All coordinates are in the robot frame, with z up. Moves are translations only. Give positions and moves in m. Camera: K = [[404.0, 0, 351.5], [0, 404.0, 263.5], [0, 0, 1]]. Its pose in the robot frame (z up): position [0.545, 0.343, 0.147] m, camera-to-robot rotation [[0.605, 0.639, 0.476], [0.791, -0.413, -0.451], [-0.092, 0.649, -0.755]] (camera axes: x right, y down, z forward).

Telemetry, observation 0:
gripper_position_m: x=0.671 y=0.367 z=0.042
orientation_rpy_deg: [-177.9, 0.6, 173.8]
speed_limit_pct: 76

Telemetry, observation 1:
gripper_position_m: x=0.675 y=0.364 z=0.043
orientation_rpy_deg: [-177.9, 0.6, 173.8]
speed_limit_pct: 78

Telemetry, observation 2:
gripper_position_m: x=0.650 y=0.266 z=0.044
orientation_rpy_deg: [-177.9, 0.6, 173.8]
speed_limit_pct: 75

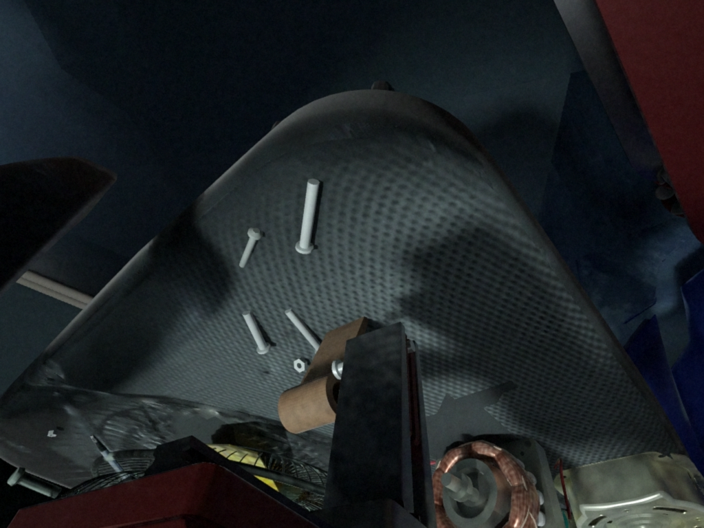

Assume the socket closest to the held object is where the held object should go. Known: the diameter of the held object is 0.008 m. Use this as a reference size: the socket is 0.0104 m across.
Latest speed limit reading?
75%
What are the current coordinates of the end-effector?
x=0.650 y=0.266 z=0.044
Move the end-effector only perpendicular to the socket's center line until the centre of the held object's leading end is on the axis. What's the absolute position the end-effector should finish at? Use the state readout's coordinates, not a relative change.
x=0.658 y=0.266 z=0.050
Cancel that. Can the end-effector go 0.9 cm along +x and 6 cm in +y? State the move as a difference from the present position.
x=0.009 y=0.060 z=0.000
